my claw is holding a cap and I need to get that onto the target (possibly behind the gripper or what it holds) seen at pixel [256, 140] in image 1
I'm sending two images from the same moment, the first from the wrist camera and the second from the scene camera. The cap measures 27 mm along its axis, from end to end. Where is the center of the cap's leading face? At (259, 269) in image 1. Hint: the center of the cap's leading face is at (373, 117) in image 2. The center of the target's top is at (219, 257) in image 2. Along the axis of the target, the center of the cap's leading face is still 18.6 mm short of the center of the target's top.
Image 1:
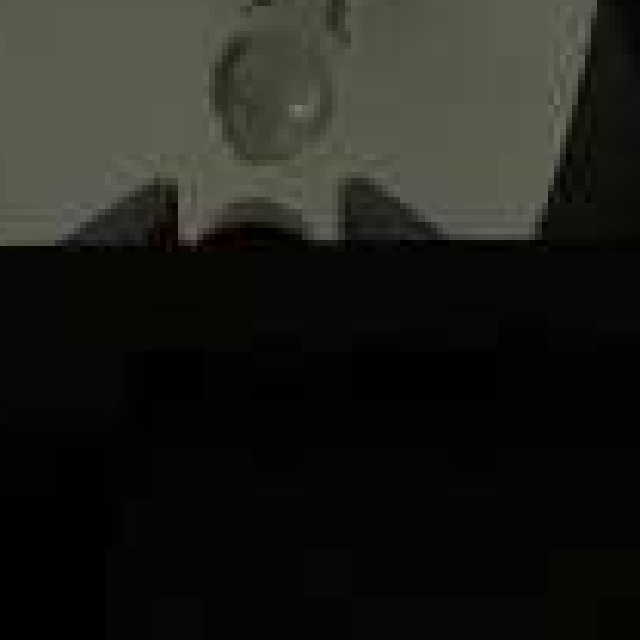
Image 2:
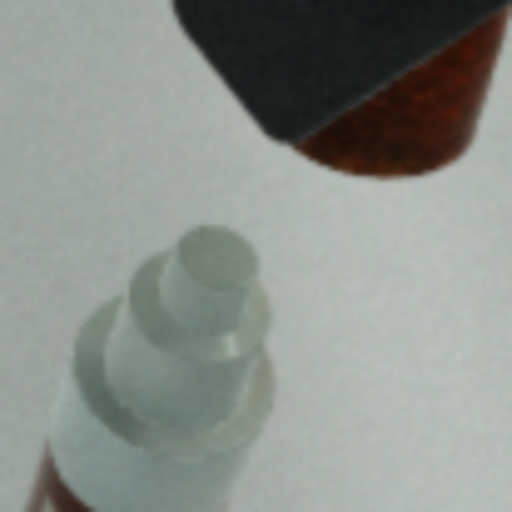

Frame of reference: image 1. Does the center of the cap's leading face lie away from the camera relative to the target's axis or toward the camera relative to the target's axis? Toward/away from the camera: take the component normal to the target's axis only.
Away
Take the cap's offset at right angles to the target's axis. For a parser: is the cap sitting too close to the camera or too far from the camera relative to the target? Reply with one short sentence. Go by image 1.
It is too far from the camera.
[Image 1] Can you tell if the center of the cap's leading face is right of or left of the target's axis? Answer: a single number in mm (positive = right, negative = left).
4.2
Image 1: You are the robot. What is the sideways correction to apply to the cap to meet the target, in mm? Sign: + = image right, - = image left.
-4.2 mm
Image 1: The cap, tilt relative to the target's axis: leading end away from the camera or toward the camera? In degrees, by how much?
14 degrees away
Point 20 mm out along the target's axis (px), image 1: (233, 218)
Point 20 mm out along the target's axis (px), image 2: (289, 77)
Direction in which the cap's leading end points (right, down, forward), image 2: [-0.16, 0.84, 0.51]
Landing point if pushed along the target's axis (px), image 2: (303, 279)
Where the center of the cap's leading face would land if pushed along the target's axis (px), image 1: (278, 190)
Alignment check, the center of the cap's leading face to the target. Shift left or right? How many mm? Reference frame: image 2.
6.6 mm left
